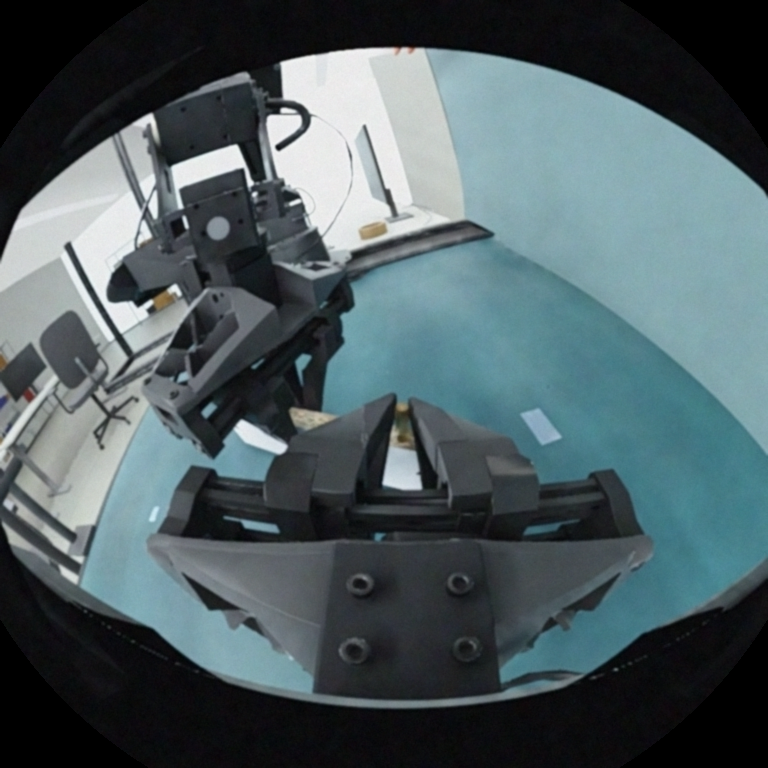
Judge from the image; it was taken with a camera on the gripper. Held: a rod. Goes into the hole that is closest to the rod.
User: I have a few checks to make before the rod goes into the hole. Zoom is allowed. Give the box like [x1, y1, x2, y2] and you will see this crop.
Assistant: [340, 370, 440, 470]
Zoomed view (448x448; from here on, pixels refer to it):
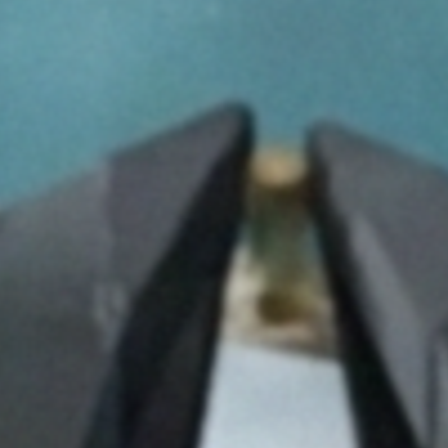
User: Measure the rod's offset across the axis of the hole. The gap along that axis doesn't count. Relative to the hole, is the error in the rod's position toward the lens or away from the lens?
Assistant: Away from the lens
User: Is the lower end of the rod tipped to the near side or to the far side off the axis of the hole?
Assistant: Far side
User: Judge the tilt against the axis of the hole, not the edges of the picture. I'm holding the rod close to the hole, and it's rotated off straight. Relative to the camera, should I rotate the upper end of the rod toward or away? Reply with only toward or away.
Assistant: away
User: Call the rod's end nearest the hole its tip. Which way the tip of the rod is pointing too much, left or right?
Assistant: It points too much to the left.
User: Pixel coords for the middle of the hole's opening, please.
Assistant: (283, 304)
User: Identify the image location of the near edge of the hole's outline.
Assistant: (291, 326)
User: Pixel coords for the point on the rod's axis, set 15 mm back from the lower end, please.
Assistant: (278, 209)
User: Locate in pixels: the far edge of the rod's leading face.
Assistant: (268, 249)
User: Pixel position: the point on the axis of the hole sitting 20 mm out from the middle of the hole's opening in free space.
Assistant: (245, 200)
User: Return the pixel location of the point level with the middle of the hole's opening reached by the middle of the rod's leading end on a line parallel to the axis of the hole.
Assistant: (283, 293)
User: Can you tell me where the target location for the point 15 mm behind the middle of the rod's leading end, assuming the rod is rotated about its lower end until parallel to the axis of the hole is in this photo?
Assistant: (247, 194)
